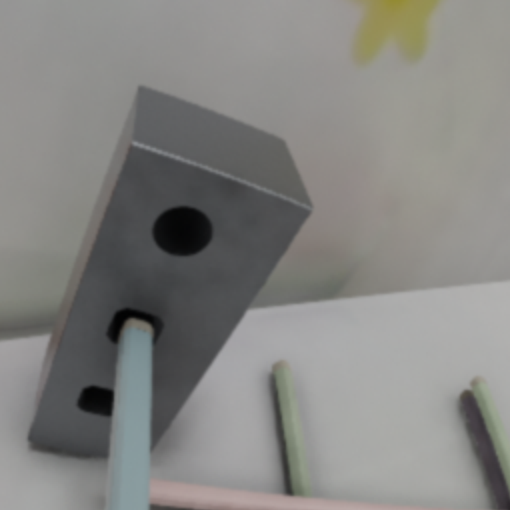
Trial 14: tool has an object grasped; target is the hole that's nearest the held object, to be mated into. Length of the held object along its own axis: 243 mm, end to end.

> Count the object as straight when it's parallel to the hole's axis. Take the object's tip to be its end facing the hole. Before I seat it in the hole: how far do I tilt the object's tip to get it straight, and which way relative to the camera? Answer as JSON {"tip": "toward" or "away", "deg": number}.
{"tip": "toward", "deg": 10}
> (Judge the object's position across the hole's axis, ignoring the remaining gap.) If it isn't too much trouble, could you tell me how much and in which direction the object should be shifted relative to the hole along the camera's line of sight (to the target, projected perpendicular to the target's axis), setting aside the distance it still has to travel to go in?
5 mm away from the camera
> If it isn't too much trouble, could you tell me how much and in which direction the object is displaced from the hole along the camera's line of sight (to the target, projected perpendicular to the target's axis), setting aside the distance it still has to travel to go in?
5 mm toward the camera
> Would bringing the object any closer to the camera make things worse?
Yes
